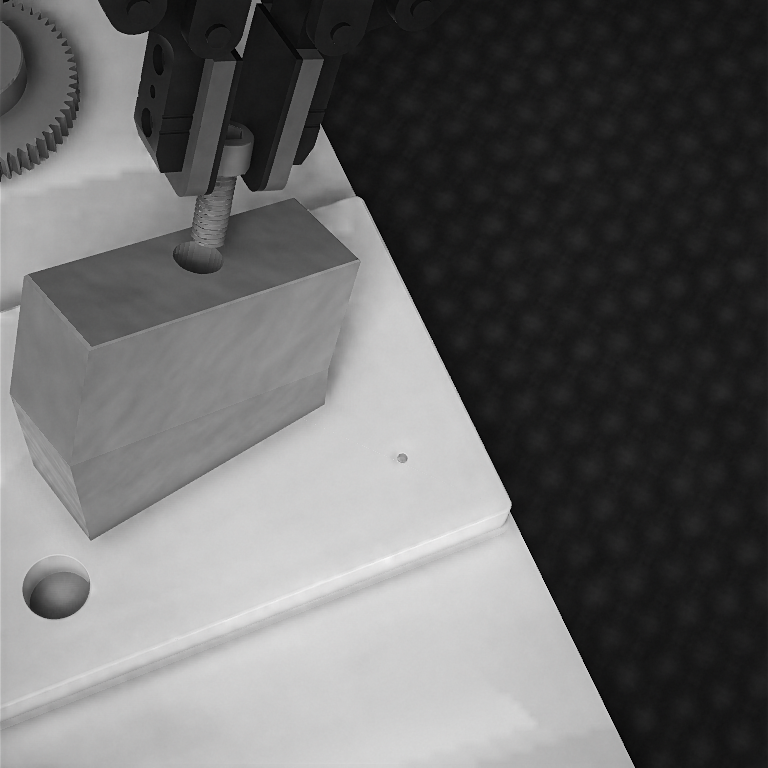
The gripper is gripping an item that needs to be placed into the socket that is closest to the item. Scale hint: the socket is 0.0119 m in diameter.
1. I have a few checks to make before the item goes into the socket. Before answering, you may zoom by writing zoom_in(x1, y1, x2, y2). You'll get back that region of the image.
zoom_in(100, 170, 270, 340)
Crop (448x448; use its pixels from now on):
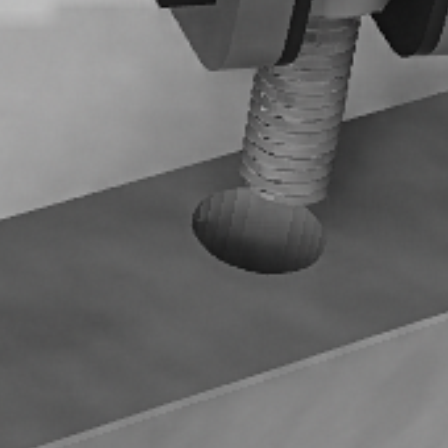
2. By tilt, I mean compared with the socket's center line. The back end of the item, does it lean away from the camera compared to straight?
Yes
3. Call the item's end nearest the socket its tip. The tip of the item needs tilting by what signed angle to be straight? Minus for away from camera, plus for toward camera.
-5.9°
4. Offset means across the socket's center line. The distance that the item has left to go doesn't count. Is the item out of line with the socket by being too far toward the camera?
No
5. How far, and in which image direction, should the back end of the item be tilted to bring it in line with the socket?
2.2° to the right
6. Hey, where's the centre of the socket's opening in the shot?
(259, 230)
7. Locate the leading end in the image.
(284, 180)
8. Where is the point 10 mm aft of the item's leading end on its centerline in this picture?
(300, 83)
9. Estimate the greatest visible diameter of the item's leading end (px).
93
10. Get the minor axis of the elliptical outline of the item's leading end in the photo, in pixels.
48
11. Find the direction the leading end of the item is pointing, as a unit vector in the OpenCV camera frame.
[-0.21, 0.79, 0.57]
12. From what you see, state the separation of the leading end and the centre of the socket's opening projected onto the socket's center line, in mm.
3.4
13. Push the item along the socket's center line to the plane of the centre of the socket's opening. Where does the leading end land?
(277, 209)
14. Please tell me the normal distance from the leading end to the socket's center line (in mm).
3.8
